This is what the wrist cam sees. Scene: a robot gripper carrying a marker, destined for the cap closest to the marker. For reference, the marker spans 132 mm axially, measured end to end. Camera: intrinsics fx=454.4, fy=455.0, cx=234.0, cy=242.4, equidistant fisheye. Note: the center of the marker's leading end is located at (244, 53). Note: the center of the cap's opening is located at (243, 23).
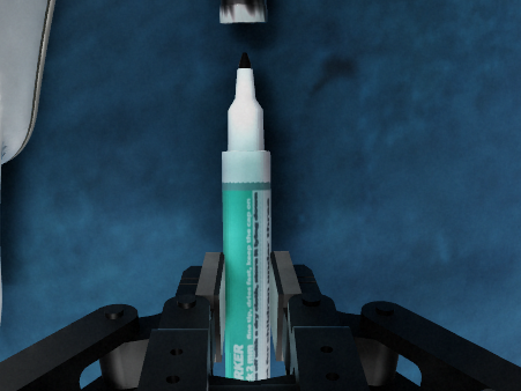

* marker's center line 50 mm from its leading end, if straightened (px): (246, 190)
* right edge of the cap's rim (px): (261, 22)
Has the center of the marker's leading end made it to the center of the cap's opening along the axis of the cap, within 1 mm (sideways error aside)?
no
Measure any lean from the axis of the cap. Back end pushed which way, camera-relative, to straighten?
Away from the camera.
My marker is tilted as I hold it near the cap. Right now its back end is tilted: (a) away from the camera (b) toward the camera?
b
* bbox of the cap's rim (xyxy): [225, 22, 261, 23]
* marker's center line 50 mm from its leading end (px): (246, 199)
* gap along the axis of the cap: 10 mm
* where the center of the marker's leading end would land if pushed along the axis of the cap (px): (244, 22)
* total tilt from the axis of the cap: 18°
